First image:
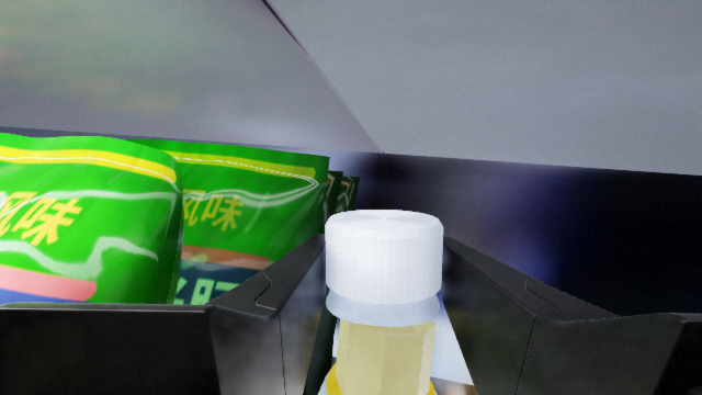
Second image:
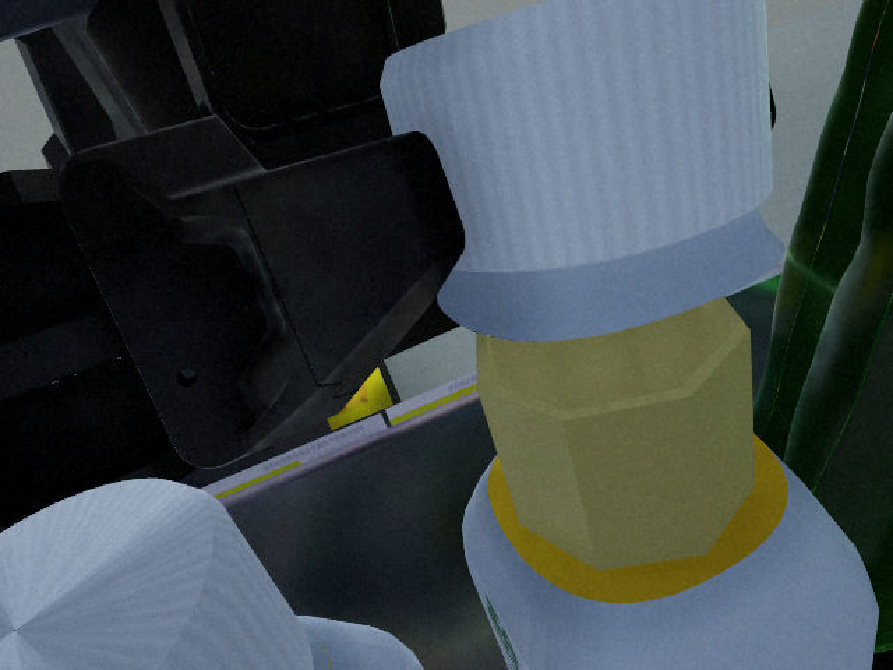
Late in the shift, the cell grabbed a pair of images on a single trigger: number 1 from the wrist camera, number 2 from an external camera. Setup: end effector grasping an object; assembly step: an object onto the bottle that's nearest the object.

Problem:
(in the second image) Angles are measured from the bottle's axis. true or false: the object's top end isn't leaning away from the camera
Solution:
false

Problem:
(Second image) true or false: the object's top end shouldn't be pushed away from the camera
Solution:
true

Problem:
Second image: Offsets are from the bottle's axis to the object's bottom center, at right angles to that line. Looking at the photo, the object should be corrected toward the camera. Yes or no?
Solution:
Yes

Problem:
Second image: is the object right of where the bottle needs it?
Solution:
yes

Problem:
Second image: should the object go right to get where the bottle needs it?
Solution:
no

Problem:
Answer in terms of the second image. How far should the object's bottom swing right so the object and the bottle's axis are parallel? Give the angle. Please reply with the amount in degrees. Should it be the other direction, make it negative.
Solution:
+1

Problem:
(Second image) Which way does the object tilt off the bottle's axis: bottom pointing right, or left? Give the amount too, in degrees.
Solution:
1° left
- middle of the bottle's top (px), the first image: (387, 315)
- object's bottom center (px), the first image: (382, 297)
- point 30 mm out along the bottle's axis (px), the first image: (396, 226)
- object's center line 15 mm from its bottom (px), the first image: (382, 253)
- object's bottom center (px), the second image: (593, 266)
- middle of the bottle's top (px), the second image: (598, 331)
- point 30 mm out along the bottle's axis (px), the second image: (548, 57)
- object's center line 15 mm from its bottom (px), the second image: (572, 133)
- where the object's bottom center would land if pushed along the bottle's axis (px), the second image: (601, 315)
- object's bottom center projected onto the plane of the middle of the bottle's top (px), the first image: (380, 317)

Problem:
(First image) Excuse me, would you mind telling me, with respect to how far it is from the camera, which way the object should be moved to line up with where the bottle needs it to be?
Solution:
Farther from the camera

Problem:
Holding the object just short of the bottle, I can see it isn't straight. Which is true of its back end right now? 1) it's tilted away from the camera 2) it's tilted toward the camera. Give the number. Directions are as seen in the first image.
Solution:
2

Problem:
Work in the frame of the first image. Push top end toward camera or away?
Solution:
away

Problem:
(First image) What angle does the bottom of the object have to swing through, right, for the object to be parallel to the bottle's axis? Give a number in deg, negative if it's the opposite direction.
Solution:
-4

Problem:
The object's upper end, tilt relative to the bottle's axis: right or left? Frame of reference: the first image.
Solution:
left
